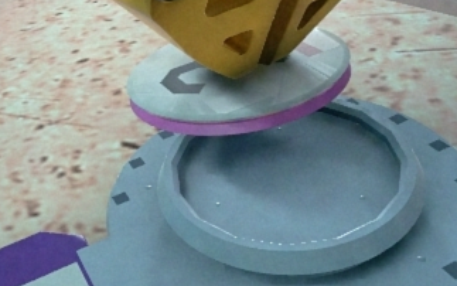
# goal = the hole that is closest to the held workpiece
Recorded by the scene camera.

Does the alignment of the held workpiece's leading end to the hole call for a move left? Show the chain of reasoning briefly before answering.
Leading end at [236, 80], hole at [284, 160]
Gap along the axis ≈ 16.3 mm
Pushed straight in, it lands at [243, 150]
Its miss has a component of 40.8 px left
Scale that way ≈ 5.26 px/mm
Offset = 40.8 / 5.26 = 7.8 mm
Final answer: No

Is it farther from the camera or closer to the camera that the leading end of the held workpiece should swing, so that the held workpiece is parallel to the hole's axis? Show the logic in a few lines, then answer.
Leading end at [236, 80]
10 mm back along its center line: [229, 29]
If it were straight, that would be at [232, 31]
The difference has a component of 2.8 px farther from the camera
At about 2.65 px/mm, that's 2.8 / 2.65 = 1.1 mm
Its back end leans asin(1.1 / 10) = 6° that way, so its leading end points closer to the camera
Final answer: Farther

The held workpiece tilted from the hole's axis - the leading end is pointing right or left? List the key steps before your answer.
Leading end at [236, 80]
10 mm back along its center line: [229, 29]
If it were straight, that would be at [232, 31]
The difference has a component of 3.6 px left
At about 5.76 px/mm, that's 3.6 / 5.76 = 0.6 mm
Its back end leans asin(0.6 / 10) = 3° that way, so its leading end points right
Final answer: Right

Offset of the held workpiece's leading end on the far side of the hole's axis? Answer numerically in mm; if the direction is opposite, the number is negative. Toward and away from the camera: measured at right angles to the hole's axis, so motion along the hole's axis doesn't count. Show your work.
Leading end at [236, 80], hole at [284, 160]
Gap along the axis ≈ 16.3 mm
Pushed straight in, it lands at [243, 150]
Its miss has a component of 11.9 px farther from the camera
Scale that way ≈ 3.23 px/mm
Offset = 11.9 / 3.23 = 3.7 mm
Final answer: 3.7
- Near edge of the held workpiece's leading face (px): [236, 136]
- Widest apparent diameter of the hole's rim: 229 px
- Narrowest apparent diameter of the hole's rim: 142 px
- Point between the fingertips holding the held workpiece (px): [236, 58]
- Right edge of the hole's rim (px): [402, 154]
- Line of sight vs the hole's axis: 51°
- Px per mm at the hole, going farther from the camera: 3.3
